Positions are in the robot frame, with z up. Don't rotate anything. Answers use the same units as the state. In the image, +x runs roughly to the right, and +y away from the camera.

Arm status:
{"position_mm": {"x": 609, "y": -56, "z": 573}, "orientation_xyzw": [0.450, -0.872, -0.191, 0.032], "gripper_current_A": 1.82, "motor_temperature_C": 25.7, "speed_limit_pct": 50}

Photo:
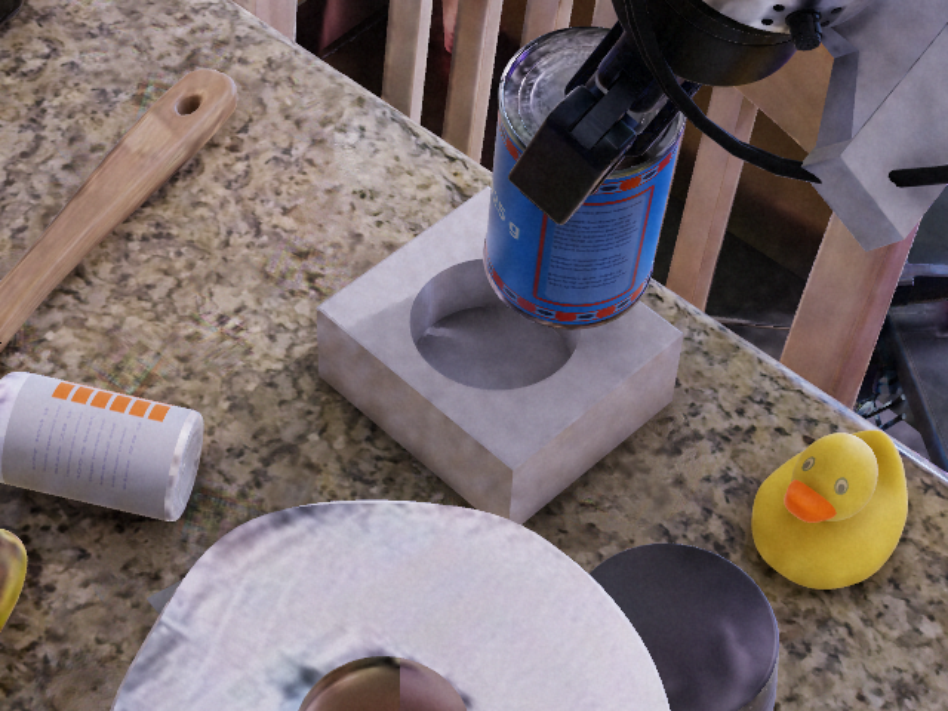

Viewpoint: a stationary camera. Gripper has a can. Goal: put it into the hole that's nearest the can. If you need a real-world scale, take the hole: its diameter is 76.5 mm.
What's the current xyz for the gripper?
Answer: {"x": 609, "y": -56, "z": 573}

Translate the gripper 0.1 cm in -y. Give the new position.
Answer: {"x": 609, "y": -57, "z": 573}
